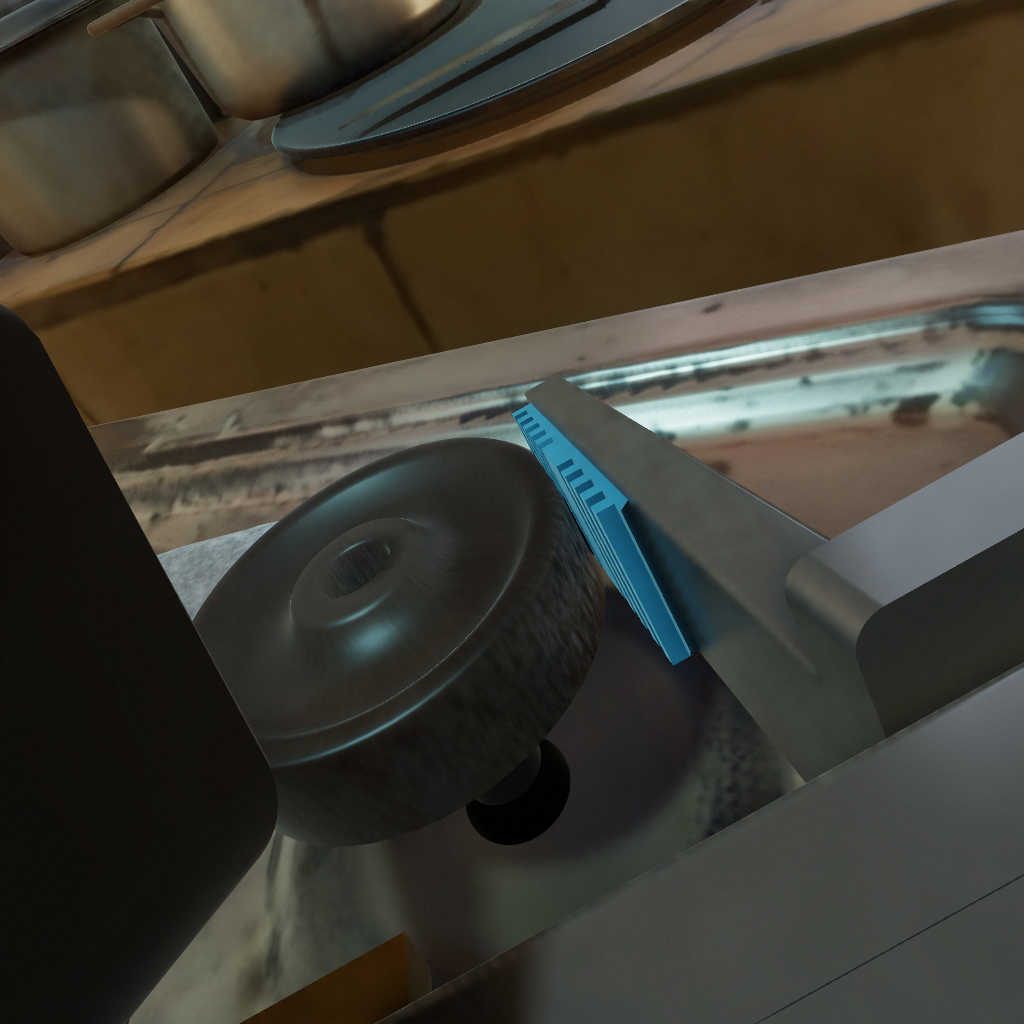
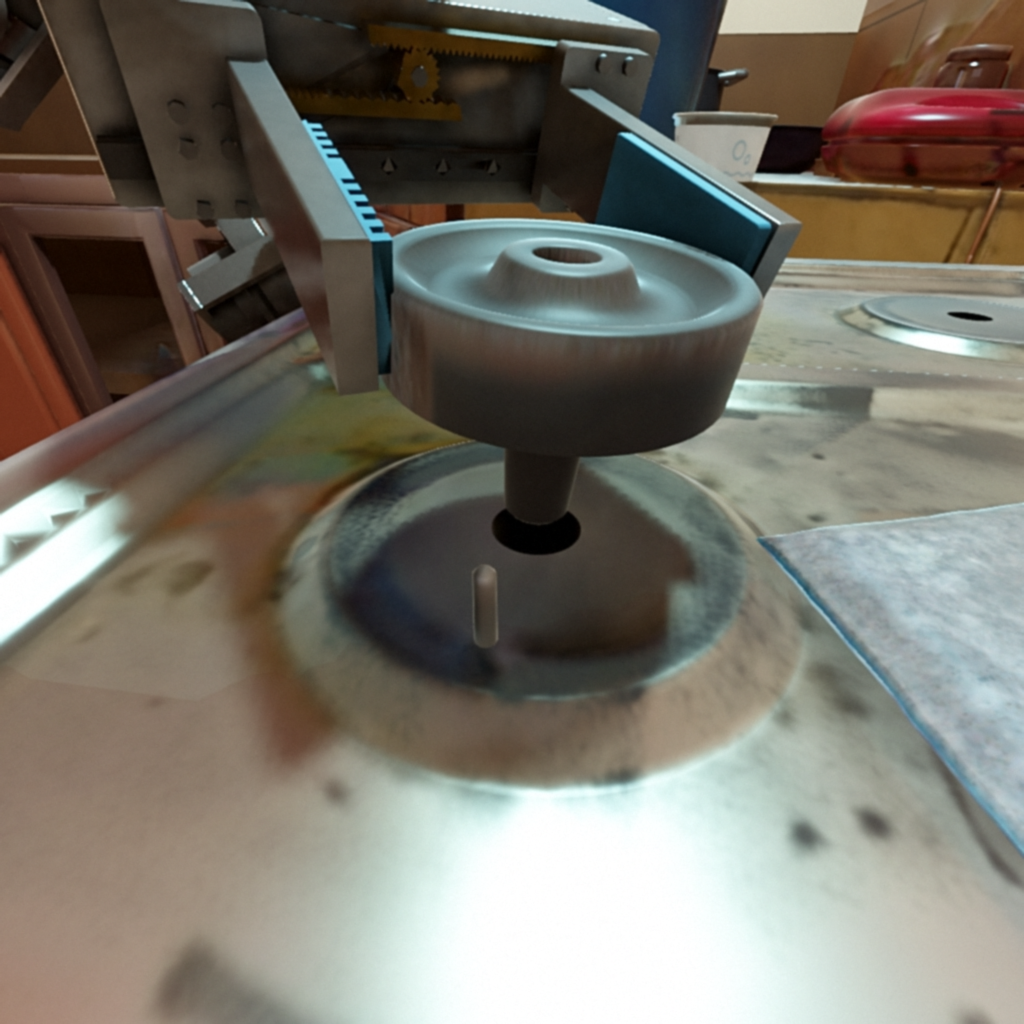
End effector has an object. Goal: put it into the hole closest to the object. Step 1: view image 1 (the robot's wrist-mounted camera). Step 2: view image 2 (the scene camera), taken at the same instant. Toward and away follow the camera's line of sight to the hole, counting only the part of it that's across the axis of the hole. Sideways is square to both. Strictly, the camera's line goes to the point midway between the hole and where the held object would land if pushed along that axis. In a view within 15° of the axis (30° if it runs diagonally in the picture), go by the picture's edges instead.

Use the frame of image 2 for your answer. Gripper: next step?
Swing the object's tail end 4 degrees left and 5 degrees farther from the camera, pivoting on its lower end. Then guide it straight in.
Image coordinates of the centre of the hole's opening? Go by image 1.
(516, 787)
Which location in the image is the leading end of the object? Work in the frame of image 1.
(506, 770)
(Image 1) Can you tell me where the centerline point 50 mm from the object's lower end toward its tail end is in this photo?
(365, 585)
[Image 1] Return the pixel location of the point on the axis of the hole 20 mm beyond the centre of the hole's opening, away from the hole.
(474, 735)
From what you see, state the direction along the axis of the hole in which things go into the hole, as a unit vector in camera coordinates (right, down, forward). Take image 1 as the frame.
[0.37, 0.67, 0.64]
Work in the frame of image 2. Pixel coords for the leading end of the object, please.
(535, 505)
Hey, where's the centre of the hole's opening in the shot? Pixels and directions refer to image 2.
(536, 526)
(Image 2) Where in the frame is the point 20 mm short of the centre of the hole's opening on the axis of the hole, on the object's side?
(539, 451)
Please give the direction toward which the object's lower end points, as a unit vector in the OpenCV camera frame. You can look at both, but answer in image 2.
[-0.07, 0.77, 0.64]
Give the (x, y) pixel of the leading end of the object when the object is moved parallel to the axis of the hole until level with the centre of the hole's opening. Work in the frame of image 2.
(534, 527)
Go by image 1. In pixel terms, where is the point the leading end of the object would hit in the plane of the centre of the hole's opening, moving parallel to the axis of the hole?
(518, 785)
